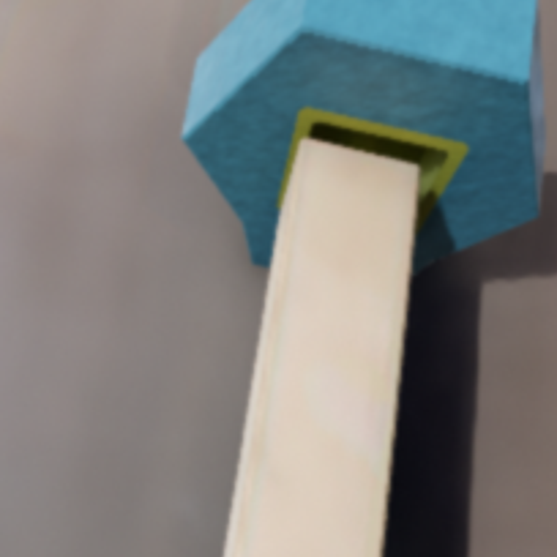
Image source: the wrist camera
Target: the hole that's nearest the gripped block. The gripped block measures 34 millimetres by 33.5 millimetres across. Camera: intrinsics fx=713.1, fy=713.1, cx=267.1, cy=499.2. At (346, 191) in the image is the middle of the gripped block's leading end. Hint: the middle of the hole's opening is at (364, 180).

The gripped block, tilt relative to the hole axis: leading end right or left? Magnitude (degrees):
1 deg left
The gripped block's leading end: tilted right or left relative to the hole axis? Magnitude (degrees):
1 deg left
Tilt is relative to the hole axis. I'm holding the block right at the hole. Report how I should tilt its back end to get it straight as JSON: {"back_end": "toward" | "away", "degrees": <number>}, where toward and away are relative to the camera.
{"back_end": "away", "degrees": 5}
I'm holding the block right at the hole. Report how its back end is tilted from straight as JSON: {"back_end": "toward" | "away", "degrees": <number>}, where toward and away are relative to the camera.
{"back_end": "toward", "degrees": 5}
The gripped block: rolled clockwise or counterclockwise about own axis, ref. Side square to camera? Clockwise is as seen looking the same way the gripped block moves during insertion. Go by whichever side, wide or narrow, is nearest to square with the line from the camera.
clockwise
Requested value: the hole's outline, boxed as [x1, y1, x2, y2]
[290, 120, 450, 229]
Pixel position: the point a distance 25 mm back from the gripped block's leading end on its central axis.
(336, 266)
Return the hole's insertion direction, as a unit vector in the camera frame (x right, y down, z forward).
[0.15, -0.97, 0.19]
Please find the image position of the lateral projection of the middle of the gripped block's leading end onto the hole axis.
(362, 194)
